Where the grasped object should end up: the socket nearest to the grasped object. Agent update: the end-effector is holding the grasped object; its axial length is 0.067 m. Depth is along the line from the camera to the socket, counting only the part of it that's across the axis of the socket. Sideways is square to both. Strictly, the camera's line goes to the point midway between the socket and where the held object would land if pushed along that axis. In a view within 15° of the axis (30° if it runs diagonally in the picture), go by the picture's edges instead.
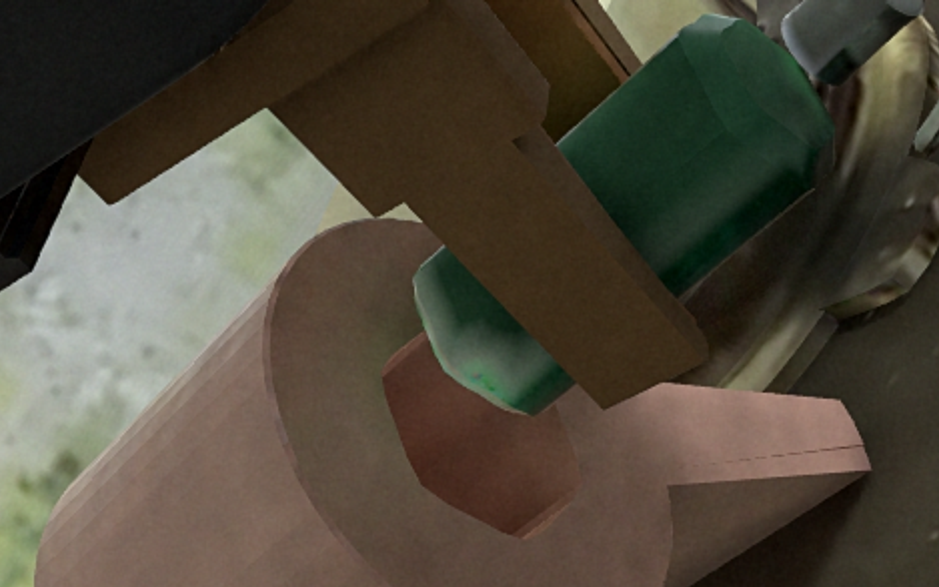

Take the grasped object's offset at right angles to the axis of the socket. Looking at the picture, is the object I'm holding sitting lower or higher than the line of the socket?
higher
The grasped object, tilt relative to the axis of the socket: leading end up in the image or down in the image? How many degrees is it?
0 deg
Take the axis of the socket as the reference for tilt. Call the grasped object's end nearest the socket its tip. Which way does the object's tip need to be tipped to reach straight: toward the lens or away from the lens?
Away from the lens, by 5°.
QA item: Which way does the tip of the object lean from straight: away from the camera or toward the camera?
The tip leans 5° toward the camera.
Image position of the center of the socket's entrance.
x=484, y=428
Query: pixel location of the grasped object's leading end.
x=476, y=345
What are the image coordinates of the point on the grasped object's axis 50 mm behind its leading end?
x=778, y=81
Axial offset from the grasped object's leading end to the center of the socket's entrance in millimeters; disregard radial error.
6.4 mm
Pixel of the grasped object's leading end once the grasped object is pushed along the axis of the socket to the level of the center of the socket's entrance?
x=445, y=371
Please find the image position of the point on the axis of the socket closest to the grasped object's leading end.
x=516, y=403
